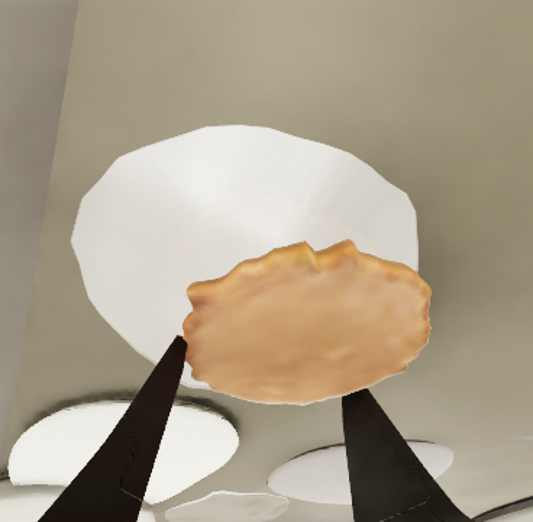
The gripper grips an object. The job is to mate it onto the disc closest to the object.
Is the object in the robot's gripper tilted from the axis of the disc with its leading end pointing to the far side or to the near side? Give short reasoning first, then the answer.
If it were straight, the object would be seen about 52° from end-on
It's seen about 57° from end-on
Its rear end leans 57 - 52 = 5° to the far side, so its leading end points to the near side
Answer: Near side
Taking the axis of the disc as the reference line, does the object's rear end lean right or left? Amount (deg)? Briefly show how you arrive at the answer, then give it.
Leading end at (306, 335)
10 mm back along its center line: (310, 359)
If it were straight, that would be at (311, 357)
The difference has a component of 1.0 px left
At about 2.79 px/mm, that's 1.0 / 2.79 = 0.4 mm
Its rear end leans asin(0.4 / 10) = 2° that way, so its leading end points right
Answer: Left, 2°
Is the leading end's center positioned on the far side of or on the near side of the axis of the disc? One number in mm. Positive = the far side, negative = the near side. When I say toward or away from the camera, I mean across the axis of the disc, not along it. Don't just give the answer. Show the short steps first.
Leading end at (306, 335), disc at (262, 301)
Gap along the axis ≈ 15.7 mm
Pushed straight on, it lands at (301, 305)
Its miss has a component of 8.9 px to the far side
Scale that way ≈ 1.68 px/mm
Offset = 8.9 / 1.68 = 5.3 mm
Answer: 5.3
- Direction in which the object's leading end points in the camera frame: [-0.09, -0.66, 0.74]
